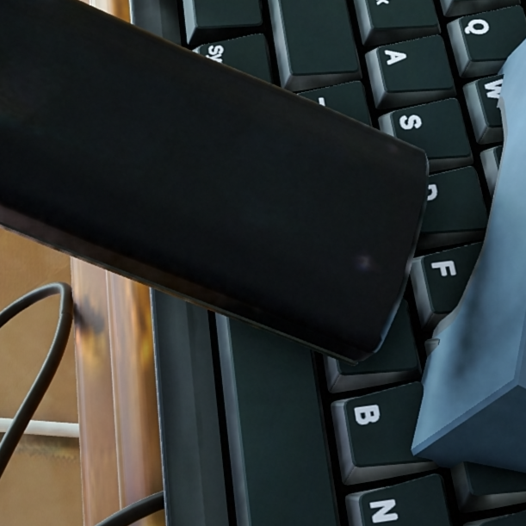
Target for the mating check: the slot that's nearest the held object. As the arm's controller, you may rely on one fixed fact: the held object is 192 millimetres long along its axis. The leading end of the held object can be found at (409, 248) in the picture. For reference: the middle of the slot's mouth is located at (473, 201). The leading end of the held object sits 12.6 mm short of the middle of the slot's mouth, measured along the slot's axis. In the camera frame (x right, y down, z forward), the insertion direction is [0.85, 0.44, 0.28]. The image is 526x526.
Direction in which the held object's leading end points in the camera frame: [0.88, 0.41, 0.25]
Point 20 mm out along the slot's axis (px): (389, 158)
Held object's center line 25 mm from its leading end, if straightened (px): (294, 192)
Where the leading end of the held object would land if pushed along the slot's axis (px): (465, 276)
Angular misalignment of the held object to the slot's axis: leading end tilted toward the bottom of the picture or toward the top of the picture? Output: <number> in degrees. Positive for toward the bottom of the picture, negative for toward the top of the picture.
-2
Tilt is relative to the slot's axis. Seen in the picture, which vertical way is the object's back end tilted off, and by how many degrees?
Down, 2°
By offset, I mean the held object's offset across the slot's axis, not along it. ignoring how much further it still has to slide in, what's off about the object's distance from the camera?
it's too close
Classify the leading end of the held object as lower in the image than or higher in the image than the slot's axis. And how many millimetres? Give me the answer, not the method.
14 mm lower
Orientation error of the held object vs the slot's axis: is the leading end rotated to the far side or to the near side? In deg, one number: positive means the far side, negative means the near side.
-2
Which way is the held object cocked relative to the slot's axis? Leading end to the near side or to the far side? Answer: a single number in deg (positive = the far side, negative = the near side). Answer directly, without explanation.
-2
